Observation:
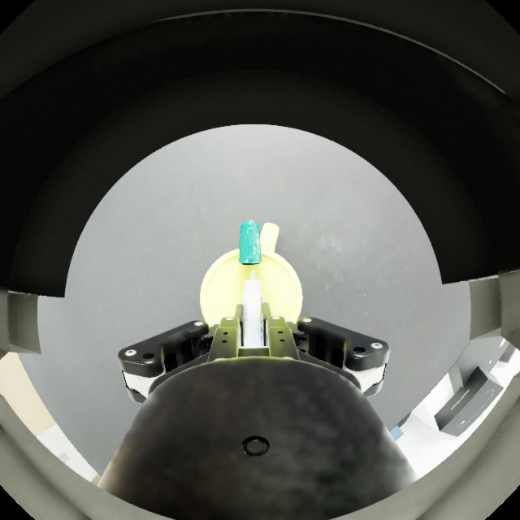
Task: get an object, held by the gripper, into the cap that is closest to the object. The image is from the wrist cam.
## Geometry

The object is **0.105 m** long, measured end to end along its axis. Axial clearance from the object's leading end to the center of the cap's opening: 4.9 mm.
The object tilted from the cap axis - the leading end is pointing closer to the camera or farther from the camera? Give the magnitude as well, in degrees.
0°
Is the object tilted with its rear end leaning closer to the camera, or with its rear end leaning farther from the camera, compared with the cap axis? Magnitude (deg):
0°
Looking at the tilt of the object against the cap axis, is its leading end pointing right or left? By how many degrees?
0°
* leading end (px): (252, 270)
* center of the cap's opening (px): (250, 263)
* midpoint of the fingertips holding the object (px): (252, 314)
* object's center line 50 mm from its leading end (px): (253, 334)
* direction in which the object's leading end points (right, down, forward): [-0.02, -0.99, 0.11]
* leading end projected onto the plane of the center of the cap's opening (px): (252, 264)
